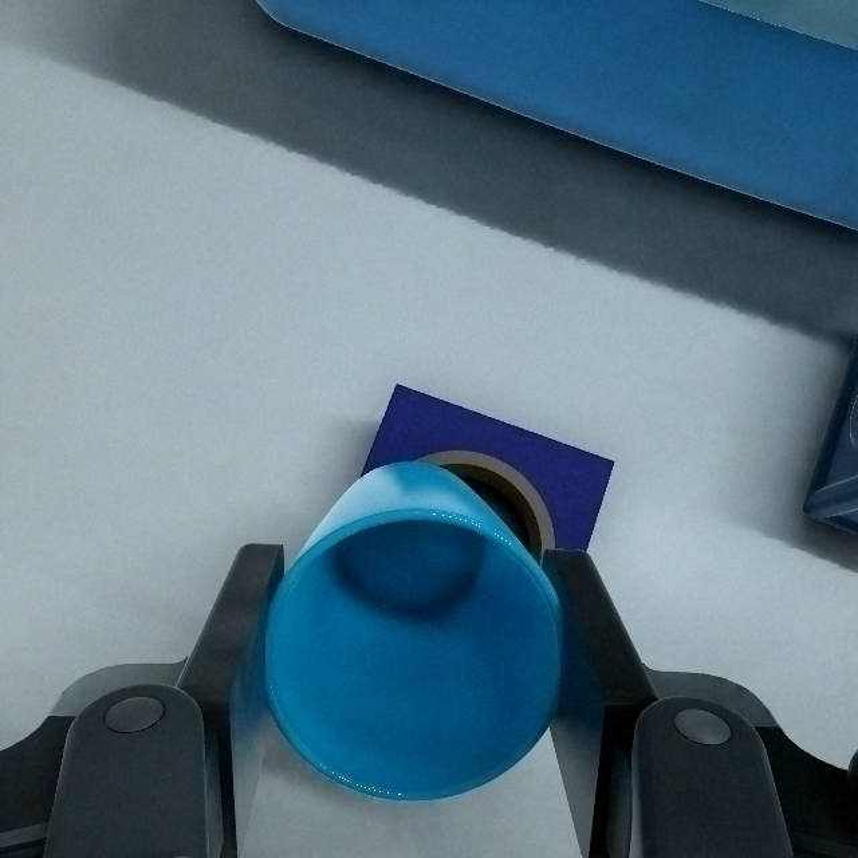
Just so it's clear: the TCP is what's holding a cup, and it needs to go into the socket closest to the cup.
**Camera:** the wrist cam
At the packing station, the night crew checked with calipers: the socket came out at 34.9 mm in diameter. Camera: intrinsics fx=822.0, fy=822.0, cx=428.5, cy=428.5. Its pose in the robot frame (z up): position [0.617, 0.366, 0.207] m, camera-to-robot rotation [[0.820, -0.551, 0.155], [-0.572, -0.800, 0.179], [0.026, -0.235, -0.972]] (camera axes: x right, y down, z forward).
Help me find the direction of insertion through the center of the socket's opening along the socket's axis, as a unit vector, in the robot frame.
[0.00, 0.00, -1.00]

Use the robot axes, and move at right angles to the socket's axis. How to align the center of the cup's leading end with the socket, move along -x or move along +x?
+x

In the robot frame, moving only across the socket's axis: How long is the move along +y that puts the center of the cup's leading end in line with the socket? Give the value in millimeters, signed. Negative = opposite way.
-6

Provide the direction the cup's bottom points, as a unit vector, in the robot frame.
[0.21, 0.33, -0.92]

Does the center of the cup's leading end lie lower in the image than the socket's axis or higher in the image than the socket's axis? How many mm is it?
0 mm

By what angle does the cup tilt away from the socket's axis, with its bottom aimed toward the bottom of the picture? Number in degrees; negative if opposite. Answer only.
-23

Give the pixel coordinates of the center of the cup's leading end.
(409, 538)

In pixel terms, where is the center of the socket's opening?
(458, 544)

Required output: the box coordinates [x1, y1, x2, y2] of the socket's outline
[375, 463, 541, 630]

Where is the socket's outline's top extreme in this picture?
(458, 463)

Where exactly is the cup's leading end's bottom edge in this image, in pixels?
(408, 614)

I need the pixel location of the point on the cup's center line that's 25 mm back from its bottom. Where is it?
(411, 584)

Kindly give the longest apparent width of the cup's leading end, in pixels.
160 px

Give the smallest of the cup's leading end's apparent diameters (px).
153 px

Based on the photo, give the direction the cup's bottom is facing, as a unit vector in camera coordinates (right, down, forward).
[-0.04, -0.16, 0.99]

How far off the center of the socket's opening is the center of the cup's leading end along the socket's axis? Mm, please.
Hard to tell when looking along the axis: roughly 8 to 26 mm. A side view would settle it.

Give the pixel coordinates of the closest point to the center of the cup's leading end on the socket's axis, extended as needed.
(463, 537)

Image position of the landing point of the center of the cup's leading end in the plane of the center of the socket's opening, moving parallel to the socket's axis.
(409, 545)

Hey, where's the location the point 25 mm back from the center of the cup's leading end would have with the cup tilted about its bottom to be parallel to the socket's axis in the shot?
(409, 522)

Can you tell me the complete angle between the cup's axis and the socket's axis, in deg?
23 degrees
